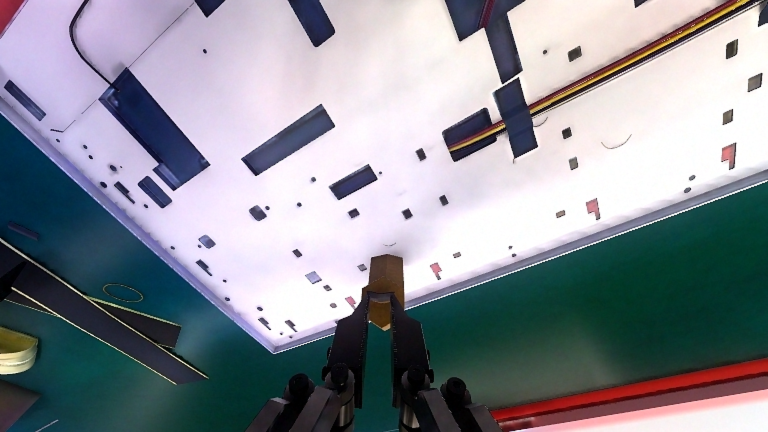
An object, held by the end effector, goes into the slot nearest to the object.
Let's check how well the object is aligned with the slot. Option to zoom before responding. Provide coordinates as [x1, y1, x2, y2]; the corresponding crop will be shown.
[340, 230, 440, 330]
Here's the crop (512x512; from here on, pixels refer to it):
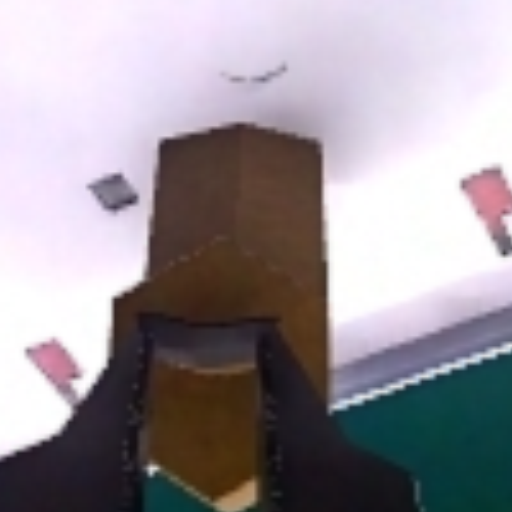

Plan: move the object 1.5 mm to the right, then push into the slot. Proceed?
Not yet. Swing the object's tail end 6° to the left, pivoting on its leading end. Then make that move, and slide it straight in.

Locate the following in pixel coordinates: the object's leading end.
(203, 362)

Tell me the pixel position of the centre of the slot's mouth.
(217, 364)

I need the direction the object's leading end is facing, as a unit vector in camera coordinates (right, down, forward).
[-0.03, 0.43, 0.90]

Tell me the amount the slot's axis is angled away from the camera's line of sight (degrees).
10°

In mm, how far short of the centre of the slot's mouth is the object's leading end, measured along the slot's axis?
Can't tell exactly when looking along the axis: roughly 0 to 19 mm. A look from the side would help.

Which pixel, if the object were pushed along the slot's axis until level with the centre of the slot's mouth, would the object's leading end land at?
(206, 366)

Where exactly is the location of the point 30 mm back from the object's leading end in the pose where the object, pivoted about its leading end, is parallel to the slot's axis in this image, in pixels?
(179, 318)
